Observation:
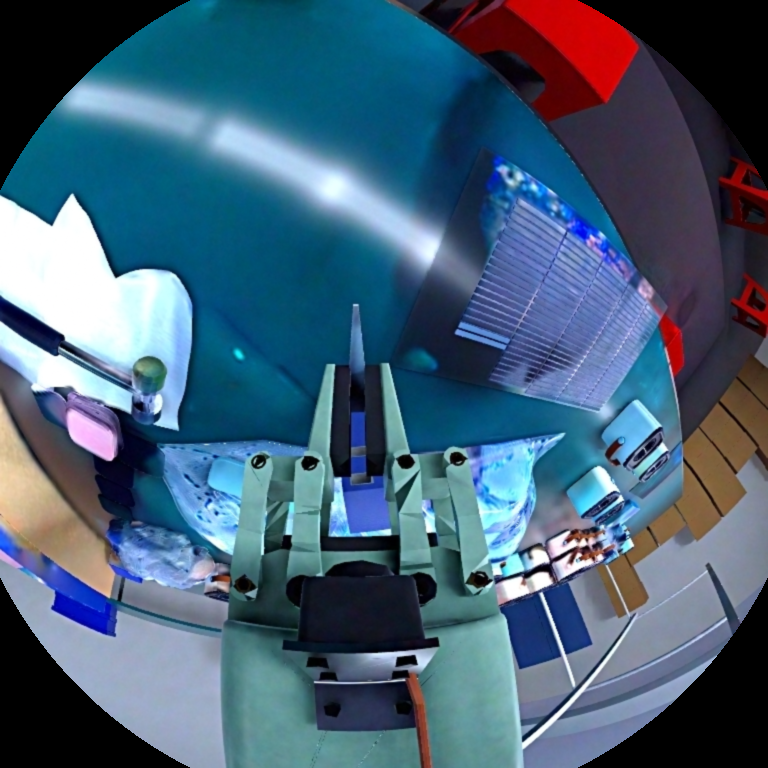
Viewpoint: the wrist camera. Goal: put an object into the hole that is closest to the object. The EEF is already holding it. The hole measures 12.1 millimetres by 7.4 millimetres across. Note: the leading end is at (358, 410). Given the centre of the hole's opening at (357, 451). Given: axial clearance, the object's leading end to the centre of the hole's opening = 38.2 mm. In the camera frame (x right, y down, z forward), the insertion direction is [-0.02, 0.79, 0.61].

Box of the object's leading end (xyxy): [350, 407, 365, 412]
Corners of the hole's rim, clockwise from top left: (348, 448), (366, 446), (367, 455), (348, 456)
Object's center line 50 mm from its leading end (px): (356, 328)
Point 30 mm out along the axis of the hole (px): (355, 418)
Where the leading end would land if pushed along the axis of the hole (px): (360, 453)

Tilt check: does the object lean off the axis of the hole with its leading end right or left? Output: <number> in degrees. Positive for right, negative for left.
-0.7

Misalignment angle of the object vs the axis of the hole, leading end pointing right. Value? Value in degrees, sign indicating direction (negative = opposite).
-0.7

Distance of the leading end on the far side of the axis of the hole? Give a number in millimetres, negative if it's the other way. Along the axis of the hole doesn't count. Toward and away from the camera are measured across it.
-1.8

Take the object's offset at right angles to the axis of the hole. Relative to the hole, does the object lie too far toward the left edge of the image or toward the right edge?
It lies too far toward the right edge.

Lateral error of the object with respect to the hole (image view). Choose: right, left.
Right

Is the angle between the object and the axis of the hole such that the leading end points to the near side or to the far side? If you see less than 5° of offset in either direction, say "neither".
neither
